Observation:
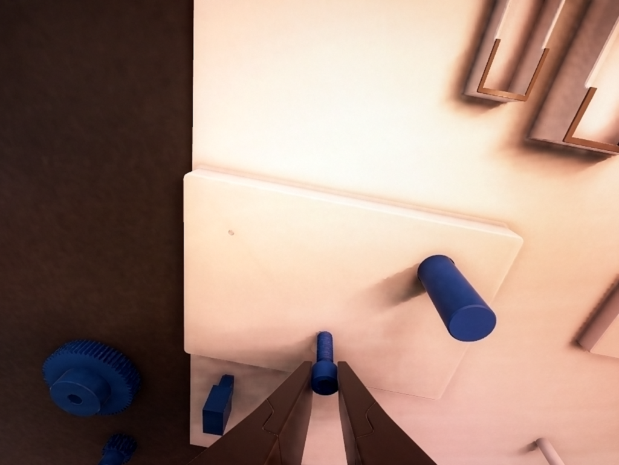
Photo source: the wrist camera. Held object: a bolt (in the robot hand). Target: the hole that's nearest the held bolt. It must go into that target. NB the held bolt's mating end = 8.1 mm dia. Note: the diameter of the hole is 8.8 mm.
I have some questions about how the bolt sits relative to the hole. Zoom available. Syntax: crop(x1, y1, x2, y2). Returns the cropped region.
crop(270, 300, 370, 400)
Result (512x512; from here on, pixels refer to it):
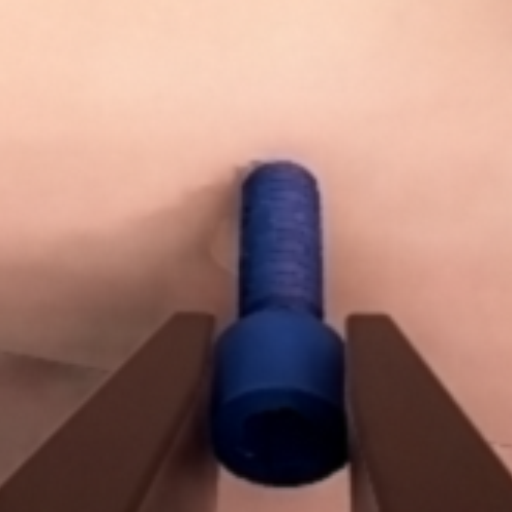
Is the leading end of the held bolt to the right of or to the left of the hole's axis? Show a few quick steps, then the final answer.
Leading end at (280, 191), hole at (253, 244)
Gap along the axis ≈ 1.3 mm
Pushed straight in, it lands at (281, 182)
Its miss has a component of 25.1 px to the right
Scale that way ≈ 9.57 px/mm
Offset = 25.1 / 9.57 = 2.6 mm
Answer: right
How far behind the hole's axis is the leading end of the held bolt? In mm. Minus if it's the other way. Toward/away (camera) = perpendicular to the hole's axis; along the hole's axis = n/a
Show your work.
Leading end at (280, 191), hole at (253, 244)
Gap along the axis ≈ 1.3 mm
Pushed straight in, it lands at (281, 182)
Its miss has a component of 63.8 px toward the viewer
Scale that way ≈ 7.31 px/mm
Offset = 63.8 / 7.31 = 8.7 mm
Answer: -8.7
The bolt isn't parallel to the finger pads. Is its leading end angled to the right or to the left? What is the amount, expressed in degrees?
left, 1 degree
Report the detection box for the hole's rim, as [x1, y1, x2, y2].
[212, 212, 296, 275]
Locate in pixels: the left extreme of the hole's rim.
(211, 241)
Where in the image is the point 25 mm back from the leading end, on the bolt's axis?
(280, 405)
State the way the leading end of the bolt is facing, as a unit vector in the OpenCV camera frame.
[0.05, -0.40, 0.91]
